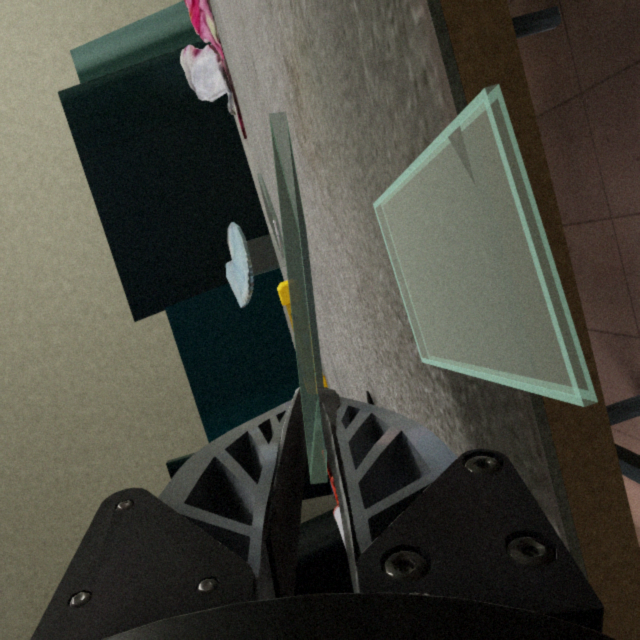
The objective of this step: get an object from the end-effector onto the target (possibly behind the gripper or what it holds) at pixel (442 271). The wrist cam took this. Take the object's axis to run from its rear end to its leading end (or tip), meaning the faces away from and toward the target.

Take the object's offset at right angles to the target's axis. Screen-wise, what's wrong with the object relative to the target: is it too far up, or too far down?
It's too far up on the screen.
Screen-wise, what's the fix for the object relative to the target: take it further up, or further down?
Take it further down on the screen.
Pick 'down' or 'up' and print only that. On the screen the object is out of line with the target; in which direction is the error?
up
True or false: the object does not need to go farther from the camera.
False
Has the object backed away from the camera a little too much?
No
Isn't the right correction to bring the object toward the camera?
No
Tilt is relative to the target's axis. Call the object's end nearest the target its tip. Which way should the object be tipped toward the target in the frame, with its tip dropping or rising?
rising
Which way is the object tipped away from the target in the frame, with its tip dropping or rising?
dropping
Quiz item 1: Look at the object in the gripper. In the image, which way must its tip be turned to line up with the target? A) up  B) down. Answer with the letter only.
A
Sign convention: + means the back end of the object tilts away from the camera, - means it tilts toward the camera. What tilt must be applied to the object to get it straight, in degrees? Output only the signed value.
-6
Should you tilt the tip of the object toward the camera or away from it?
away
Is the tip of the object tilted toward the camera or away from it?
toward
